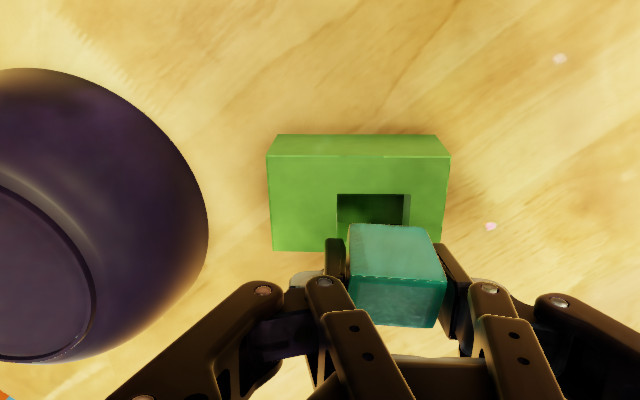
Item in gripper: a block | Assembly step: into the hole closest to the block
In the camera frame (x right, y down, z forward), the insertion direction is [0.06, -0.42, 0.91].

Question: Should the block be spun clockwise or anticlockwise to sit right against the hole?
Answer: anticlockwise
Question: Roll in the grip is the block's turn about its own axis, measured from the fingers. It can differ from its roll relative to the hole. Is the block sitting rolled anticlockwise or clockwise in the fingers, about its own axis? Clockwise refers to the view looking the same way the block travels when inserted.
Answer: clockwise
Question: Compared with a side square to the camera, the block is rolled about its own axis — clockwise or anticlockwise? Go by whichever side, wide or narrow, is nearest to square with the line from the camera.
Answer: clockwise
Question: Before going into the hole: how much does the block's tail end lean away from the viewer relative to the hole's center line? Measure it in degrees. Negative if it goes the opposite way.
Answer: 5
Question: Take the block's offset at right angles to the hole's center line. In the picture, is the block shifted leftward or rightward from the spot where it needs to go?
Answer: It's shifted rightward.
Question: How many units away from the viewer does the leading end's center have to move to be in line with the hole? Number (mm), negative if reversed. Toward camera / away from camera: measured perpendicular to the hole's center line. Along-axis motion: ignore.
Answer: -2.1
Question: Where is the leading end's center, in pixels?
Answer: (383, 247)
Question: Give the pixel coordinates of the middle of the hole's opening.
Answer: (372, 219)
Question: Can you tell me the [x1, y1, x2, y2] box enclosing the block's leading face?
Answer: [342, 220, 427, 273]
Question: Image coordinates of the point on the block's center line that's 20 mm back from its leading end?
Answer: (388, 279)
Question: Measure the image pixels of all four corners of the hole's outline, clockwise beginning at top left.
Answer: (336, 193), (411, 194), (407, 243), (336, 242)
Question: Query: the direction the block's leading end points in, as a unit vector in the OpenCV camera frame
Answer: [0.03, -0.50, 0.87]
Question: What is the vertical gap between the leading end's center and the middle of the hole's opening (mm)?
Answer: 23.6
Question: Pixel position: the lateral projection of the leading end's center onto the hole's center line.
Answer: (376, 244)
